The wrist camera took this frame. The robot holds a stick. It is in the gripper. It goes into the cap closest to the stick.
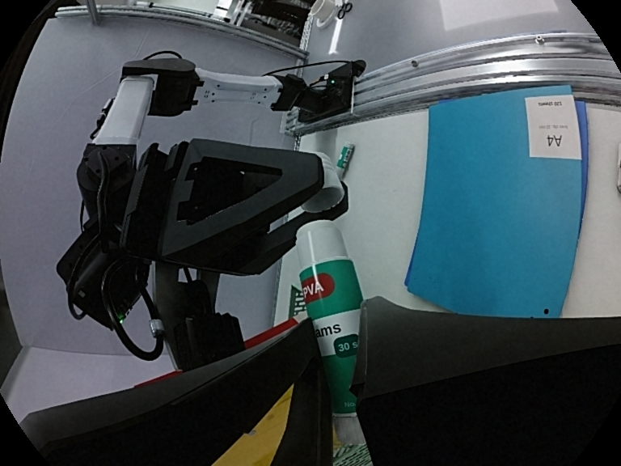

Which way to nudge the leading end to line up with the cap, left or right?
Right
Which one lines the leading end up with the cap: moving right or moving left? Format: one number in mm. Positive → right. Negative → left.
+6
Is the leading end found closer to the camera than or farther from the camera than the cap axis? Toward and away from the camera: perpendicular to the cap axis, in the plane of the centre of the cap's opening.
Closer
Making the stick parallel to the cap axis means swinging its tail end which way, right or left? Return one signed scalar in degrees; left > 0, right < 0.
-4
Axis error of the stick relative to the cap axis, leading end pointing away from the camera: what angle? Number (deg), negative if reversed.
+1
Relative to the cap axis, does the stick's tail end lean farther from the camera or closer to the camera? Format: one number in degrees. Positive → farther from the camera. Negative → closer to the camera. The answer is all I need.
-1
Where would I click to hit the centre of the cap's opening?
(322,200)
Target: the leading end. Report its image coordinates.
(316,229)
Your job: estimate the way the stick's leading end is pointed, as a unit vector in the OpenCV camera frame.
[-0.21, -0.88, 0.43]
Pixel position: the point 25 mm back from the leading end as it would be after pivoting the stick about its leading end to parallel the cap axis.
(337,292)
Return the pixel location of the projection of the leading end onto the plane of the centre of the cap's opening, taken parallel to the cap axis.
(305,197)
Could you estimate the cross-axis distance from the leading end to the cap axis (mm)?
9
